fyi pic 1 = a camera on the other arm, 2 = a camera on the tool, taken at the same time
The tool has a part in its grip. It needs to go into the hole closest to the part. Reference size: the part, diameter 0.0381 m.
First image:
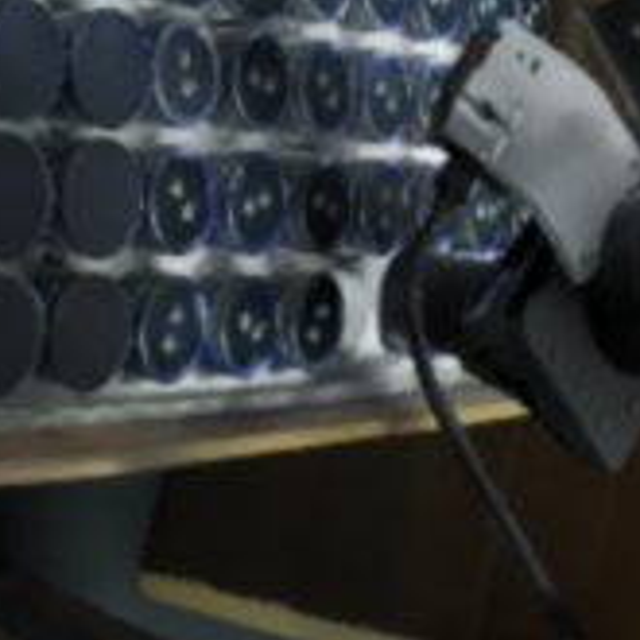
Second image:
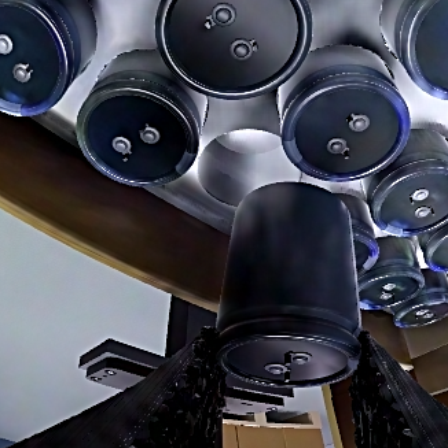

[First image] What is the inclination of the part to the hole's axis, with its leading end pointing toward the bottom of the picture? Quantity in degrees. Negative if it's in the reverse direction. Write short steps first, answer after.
Leading end at (404, 294)
30 mm back along its center line: (454, 304)
If it were straight, that would be at (459, 302)
The difference has a component of 3.0 px toward the bottom of the picture
At about 2.66 px/mm, that's 3.0 / 2.66 = 1.1 mm
Its rear end leans asin(1.1 / 30) = 2° that way, so its leading end points toward the top of the picture
So: -2

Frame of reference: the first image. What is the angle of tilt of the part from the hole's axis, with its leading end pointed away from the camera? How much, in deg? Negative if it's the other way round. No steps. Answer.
+6

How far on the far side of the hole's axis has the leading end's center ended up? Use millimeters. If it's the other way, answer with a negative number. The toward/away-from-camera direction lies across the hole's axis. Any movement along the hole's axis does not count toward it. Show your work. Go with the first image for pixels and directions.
The first image: leading end at (404, 294), hole at (345, 313)
The second image: leading end at (292, 222), hole at (249, 172)
Let g be the gap along the axis, d the offset away from the first image's camera, and s the offset downward in the first image
s ≈ -11.5 mm
In the first image it looks 25.4 mm out along the axis: 0.81 g + 0.59 d + 0.01 s = 25.4
In the second image it looks 14.7 mm across the axis (right is positive): 0.69 d - 0.72 s = 14.7
Solving: g = 24.7 mm, d = 9.3 mm
So: +9.3

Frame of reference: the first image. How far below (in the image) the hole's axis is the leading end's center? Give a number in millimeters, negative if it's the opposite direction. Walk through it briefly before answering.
Leading end at (404, 294), hole at (345, 313)
Gap along the axis ≈ 24.8 mm
Pushed straight in, it lands at (360, 287)
Its miss has a component of 28.5 px toward the top of the picture
Scale that way ≈ 2.49 px/mm
Offset = 28.5 / 2.49 = 11.4 mm
So: -11.4
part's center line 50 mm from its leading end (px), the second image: (287, 367)
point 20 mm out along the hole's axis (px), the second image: (248, 212)
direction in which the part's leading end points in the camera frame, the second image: [-0.01, -0.67, 0.75]
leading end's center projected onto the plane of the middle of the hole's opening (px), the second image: (288, 171)

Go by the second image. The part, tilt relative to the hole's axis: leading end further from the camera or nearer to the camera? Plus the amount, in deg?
further, 3 degrees
